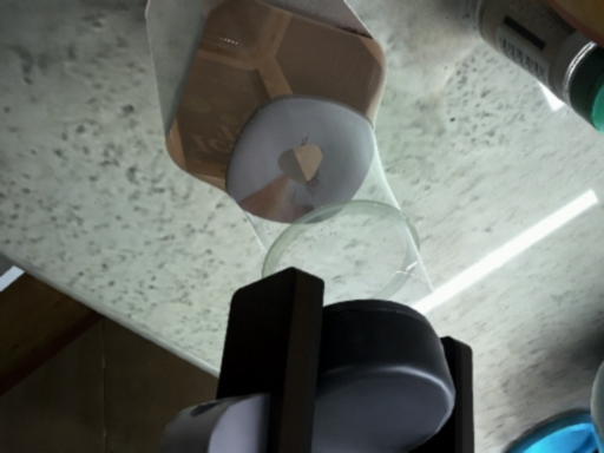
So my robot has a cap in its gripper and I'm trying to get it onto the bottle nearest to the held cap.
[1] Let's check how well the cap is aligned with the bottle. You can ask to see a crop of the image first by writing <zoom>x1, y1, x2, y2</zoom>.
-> <zoom>220, 93, 580, 453</zoom>
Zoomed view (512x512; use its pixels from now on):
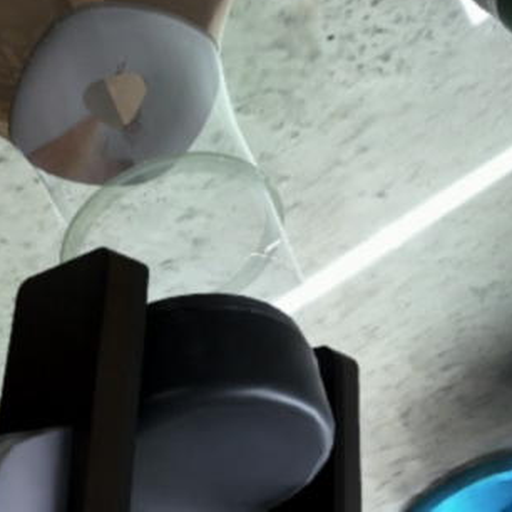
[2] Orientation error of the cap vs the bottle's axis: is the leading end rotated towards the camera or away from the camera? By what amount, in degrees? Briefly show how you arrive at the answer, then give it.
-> If it were straight, the cap would be seen about 55° from end-on
It's seen about 56° from end-on
Its back end leans 56 - 55 = 1° away from the camera, so its leading end points towards the camera
So: towards, 1°
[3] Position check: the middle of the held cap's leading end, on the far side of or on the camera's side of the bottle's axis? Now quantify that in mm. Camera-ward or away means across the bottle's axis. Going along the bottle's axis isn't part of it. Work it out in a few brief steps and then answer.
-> Leading end at (180, 377), bottle at (214, 328)
Gap along the axis ≈ 3.9 mm
Pushed straight on, it lands at (173, 357)
Its miss has a component of 11.1 px away from the camera
Scale that way ≈ 3.91 px/mm
Offset = 11.1 / 3.91 = 2.8 mm
So: far side, 2.8 mm
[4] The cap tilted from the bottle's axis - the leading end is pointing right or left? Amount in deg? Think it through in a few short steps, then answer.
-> Leading end at (180, 377)
10 mm back along its center line: (195, 434)
If it were straight, that would be at (201, 432)
The difference has a component of 6.7 px left
At about 6.93 px/mm, that's 6.7 / 6.93 = 1.0 mm
Its back end leans asin(1.0 / 10) = 6° that way, so its leading end points right
So: right, 6°
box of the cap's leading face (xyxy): [51, 291, 306, 448]
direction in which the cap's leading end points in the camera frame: [-0.16, -0.67, 0.72]
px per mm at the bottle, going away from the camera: 4.0
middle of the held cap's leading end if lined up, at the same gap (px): (223, 348)
